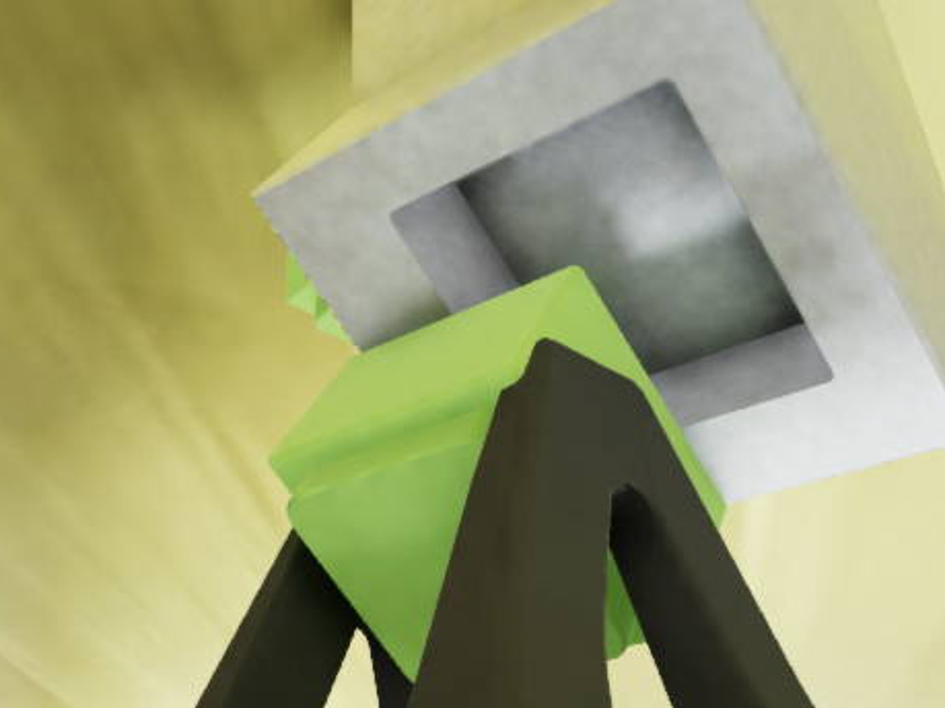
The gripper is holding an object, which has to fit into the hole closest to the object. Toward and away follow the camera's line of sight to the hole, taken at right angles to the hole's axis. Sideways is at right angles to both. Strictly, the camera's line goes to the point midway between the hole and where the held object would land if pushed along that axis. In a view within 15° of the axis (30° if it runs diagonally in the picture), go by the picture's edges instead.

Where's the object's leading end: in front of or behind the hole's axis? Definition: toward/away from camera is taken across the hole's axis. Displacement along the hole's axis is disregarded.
Behind
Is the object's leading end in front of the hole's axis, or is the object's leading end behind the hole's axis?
Behind
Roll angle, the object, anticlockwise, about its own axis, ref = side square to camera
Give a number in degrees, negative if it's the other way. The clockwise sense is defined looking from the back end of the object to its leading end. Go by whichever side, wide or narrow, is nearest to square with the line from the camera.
-34
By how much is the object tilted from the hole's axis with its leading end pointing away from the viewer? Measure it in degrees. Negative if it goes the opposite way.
0
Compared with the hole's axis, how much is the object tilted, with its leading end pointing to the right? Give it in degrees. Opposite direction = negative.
0
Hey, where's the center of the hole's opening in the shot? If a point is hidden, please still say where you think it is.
(604, 294)
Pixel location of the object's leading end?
(533, 431)
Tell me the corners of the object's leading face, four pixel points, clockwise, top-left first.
(346, 358), (579, 261), (730, 508), (495, 570)
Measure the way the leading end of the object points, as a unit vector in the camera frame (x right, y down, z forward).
[0.34, -0.52, 0.78]
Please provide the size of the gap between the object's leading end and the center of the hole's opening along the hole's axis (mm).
1 mm
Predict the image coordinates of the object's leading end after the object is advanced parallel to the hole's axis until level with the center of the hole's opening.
(535, 427)
